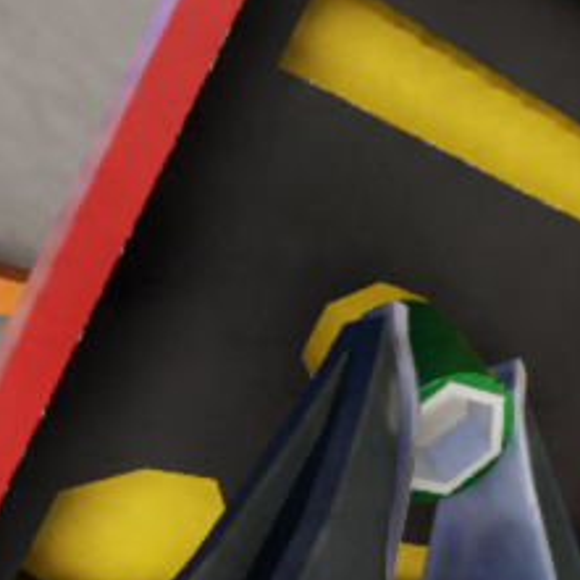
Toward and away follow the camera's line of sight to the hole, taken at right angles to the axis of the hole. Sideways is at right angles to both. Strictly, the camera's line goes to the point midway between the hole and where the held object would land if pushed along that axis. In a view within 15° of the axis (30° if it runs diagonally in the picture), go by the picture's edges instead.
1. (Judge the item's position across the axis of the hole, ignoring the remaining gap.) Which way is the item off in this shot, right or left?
It's off to the right.

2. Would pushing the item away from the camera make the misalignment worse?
No
